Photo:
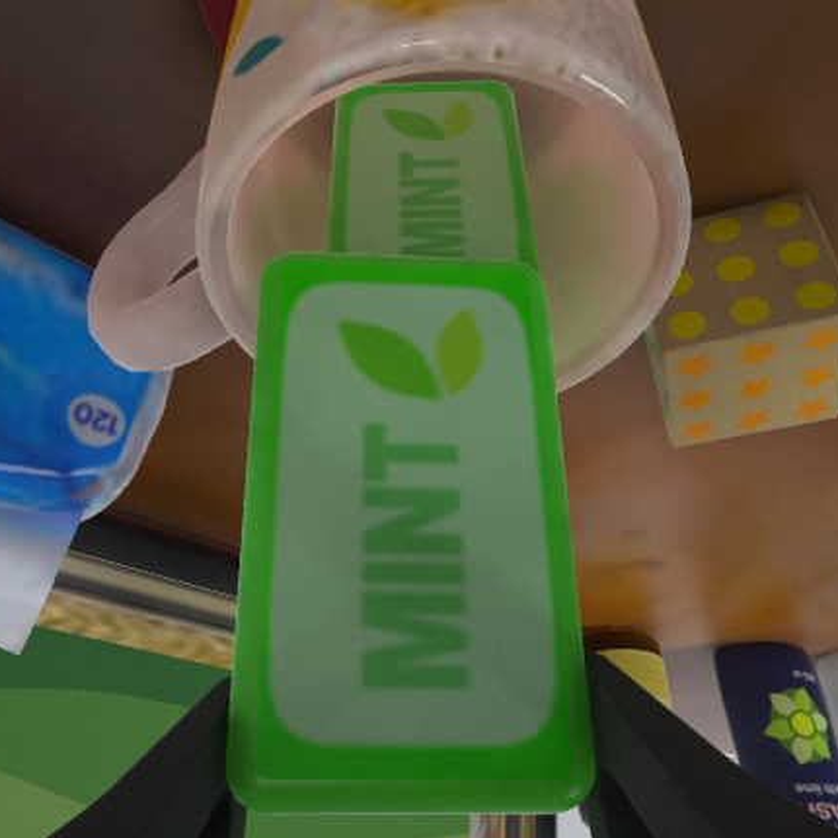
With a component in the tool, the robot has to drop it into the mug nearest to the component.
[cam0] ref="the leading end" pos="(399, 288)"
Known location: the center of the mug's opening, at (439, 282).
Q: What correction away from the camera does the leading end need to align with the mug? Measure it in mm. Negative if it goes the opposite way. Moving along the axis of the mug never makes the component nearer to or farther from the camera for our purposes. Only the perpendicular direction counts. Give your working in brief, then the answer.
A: Leading end at (399, 288), mug at (439, 282)
Gap along the axis ≈ 10.3 mm
Pushed straight in, it lands at (399, 249)
Its miss has a component of 34.8 px towards the camera
Scale that way ≈ 4.01 px/mm
Offset = 34.8 / 4.01 = 8.7 mm
So: 8.7
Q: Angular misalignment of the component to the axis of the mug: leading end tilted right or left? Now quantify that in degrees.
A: 0 deg
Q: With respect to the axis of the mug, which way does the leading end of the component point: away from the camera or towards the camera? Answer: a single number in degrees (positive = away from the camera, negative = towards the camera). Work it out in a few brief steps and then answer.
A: If it were straight, the component would be seen about 44° from end-on
It's seen about 54° from end-on
Its rear end leans 54 - 44 = 10° away from the camera, so its leading end points towards the camera
So: -10
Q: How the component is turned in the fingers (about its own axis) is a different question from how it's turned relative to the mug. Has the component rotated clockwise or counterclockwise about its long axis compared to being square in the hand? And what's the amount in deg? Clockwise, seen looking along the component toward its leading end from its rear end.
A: clockwise, 6 deg
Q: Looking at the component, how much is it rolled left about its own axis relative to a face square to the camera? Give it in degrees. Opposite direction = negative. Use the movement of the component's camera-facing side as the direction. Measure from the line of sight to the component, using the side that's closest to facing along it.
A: -6
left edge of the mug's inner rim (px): (225, 292)
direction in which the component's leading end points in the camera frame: [0.00, -0.92, 0.40]
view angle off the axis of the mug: 44 deg
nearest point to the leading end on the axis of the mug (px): (441, 321)
